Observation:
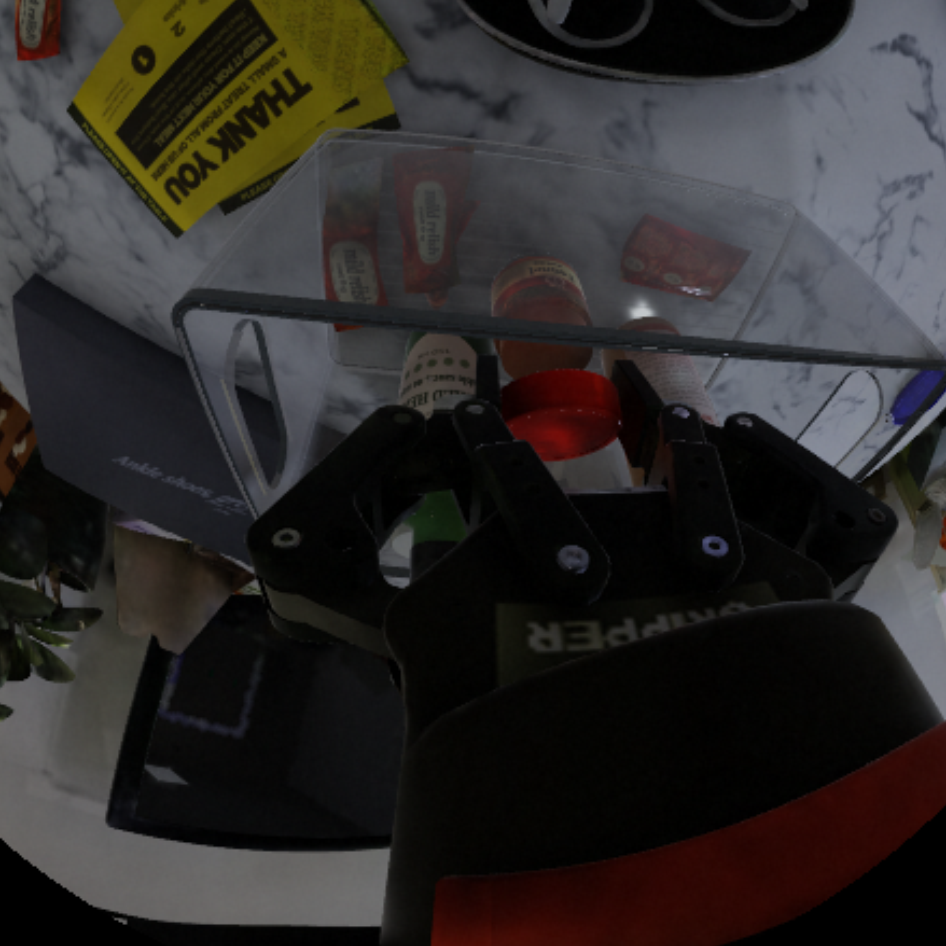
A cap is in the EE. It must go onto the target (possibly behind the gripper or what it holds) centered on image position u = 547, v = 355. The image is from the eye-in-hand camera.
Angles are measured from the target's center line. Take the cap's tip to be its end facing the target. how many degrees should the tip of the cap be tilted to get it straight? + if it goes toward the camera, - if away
-11°

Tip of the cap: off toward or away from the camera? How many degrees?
Toward, 11°

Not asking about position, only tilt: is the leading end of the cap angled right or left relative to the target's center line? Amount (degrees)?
Right, 3°

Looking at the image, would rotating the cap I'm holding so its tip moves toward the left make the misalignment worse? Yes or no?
No

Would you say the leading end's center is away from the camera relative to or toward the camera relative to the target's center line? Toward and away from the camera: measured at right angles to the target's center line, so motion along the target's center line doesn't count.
Toward

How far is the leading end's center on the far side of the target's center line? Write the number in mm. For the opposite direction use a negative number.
-15.7
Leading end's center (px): (554,404)
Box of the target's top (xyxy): [500, 319, 592, 386]
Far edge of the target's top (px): (552,386)
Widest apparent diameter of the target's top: 92 px
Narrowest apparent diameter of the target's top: 66 px
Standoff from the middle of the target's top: 39.9 mm
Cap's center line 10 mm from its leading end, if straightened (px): (558,426)
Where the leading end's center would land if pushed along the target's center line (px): (541,328)
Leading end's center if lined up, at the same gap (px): (560,430)
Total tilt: 11°
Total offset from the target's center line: 15.7 mm
